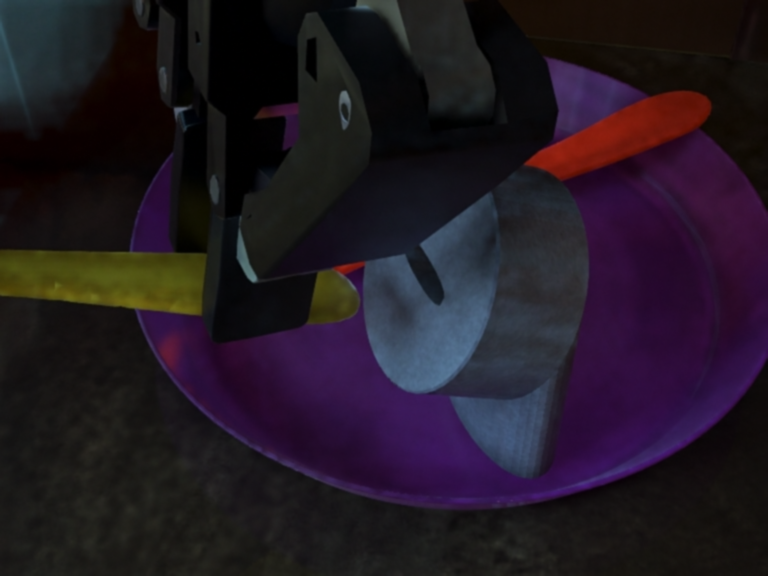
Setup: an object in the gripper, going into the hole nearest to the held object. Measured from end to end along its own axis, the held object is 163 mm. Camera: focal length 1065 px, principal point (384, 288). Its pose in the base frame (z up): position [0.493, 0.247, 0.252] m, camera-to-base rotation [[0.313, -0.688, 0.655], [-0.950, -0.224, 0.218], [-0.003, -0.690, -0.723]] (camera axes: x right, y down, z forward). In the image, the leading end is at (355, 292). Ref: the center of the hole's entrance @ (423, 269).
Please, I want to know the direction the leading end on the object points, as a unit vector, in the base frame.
[0.59, -0.70, -0.40]
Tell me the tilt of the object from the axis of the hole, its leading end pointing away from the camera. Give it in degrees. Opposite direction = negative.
1.3
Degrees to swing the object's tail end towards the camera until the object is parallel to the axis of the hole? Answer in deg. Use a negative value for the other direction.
-1.3
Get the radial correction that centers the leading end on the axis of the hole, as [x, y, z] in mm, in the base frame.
[2.0, -4.0, 9.0]
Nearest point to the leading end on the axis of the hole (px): (374, 262)
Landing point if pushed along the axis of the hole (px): (403, 298)
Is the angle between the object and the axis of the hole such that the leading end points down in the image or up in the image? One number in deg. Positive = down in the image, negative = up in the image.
-4.6
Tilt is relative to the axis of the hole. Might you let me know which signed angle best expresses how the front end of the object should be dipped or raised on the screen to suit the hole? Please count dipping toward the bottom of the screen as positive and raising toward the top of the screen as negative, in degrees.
+4.6°
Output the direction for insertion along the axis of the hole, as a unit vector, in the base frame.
[0.52, -0.73, -0.44]
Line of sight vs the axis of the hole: 57.8 degrees
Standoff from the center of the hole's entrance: 13.2 mm
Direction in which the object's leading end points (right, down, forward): [0.85, 0.03, 0.52]
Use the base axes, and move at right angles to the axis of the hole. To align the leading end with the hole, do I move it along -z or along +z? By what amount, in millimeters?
+z, 9.0 mm
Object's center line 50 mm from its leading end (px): (147, 285)
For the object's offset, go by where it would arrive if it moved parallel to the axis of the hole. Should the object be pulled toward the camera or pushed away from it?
pulled
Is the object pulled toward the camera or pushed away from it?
pushed
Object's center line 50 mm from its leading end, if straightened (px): (147, 265)
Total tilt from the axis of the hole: 4.8 degrees
